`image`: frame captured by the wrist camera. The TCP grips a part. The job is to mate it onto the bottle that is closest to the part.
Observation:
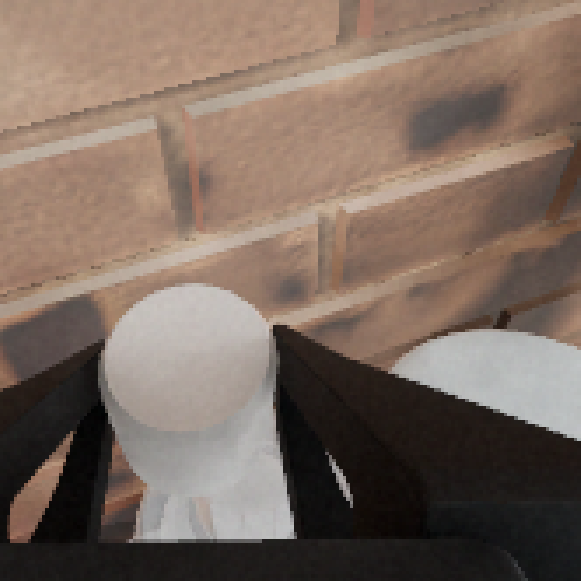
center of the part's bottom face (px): (194, 417)
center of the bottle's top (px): (244, 454)
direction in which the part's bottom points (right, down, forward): [0.08, 0.60, 0.79]
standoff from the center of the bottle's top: 19.9 mm
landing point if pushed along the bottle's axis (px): (202, 457)
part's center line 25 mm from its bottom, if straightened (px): (181, 352)
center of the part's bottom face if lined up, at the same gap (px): (241, 414)

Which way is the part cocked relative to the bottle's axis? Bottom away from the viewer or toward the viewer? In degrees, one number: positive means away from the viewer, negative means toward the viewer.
7
